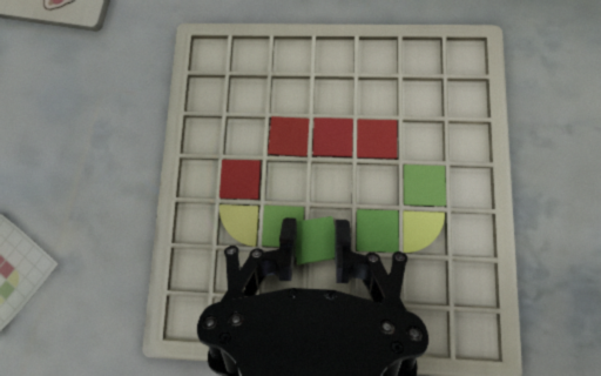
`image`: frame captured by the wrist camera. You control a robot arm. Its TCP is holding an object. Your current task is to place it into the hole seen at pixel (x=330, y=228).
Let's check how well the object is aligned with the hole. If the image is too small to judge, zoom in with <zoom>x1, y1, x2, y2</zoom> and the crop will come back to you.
<zoom>250, 180, 370, 300</zoom>
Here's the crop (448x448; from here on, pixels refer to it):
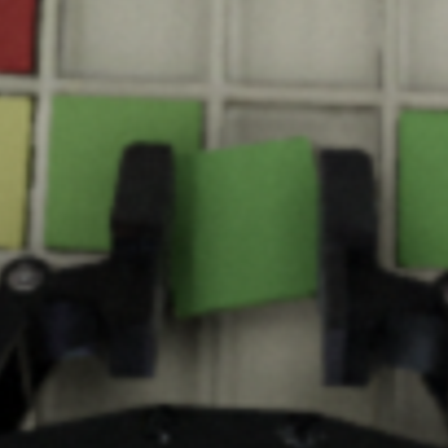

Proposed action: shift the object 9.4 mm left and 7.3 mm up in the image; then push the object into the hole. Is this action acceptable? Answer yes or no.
No. That move goes the wrong way. Swing the object's back end 18° down in the image, pivoting on its leading end. Roll it 11° clockwise, as seen from its back end. Shift the object 9.4 mm right and 7.3 mm up in the image. Then guide it straight in.

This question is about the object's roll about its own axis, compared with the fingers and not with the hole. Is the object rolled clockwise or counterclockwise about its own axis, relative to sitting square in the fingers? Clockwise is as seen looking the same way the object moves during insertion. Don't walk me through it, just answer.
Counterclockwise

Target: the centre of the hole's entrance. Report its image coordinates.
[300, 183]

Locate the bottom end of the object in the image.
[244, 228]

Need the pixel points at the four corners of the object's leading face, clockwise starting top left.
[155, 166], [307, 142], [338, 294], [176, 319]

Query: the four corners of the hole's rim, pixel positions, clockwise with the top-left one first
[223, 101], [382, 106], [379, 268], [217, 260]

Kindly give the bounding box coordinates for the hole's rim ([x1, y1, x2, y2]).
[217, 101, 382, 268]

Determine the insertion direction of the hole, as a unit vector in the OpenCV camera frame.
[0.05, 0.14, 0.99]

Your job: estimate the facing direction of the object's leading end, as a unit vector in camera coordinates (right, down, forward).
[0.05, 0.44, 0.90]

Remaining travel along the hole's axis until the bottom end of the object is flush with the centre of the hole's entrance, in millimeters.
Hard to tell when looking along the axis: probably 0 to 15 mm. A look from the side would settle it.

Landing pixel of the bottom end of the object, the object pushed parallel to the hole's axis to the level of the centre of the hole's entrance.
[244, 227]

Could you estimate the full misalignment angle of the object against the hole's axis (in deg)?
18
